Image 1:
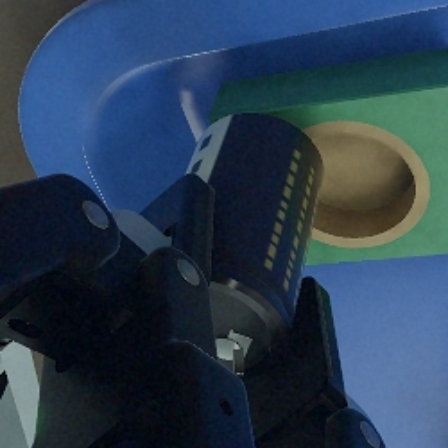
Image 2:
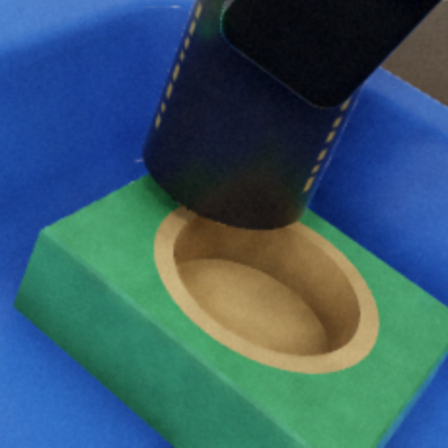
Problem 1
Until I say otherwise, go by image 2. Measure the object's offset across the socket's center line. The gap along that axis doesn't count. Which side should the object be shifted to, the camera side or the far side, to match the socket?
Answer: The camera side, 16.7 mm.
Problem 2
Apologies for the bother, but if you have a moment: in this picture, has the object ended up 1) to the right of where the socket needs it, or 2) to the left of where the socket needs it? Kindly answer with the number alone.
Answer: 2
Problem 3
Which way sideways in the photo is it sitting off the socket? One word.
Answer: left
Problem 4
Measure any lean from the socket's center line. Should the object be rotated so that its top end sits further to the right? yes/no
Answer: yes
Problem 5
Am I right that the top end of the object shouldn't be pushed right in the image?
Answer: No
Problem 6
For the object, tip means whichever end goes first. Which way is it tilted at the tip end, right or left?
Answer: right
